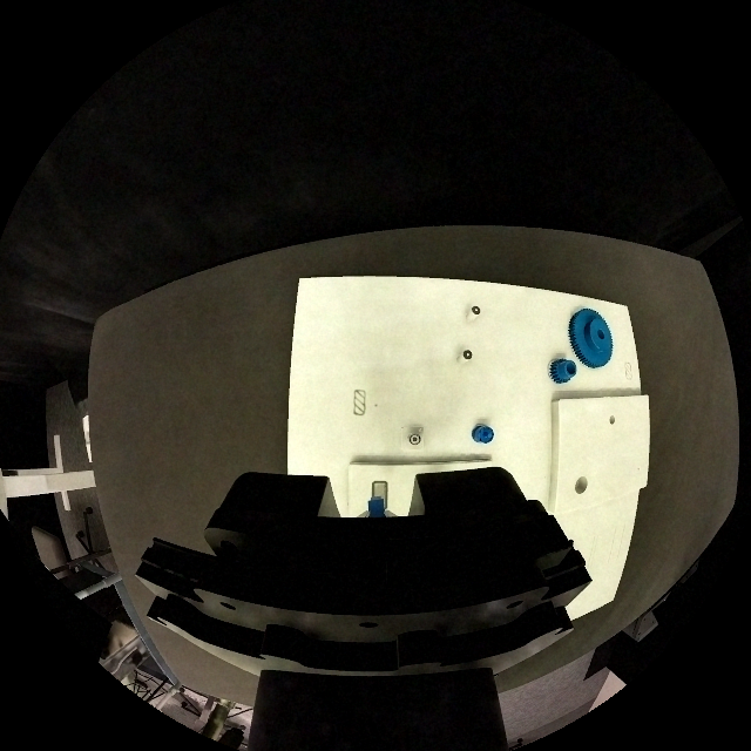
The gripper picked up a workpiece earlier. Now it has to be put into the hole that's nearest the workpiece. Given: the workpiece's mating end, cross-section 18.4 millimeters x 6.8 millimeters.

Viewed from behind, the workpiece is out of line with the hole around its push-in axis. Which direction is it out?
Counterclockwise
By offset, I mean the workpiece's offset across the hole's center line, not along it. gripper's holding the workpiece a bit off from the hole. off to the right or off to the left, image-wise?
to the left
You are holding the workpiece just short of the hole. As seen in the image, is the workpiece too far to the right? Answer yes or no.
No
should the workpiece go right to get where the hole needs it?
yes
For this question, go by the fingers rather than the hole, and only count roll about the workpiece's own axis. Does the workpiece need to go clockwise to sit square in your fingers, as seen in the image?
Yes
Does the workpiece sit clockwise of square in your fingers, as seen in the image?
No
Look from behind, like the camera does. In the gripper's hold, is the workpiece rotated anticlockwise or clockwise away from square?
It's rotated anticlockwise by 6 degrees.
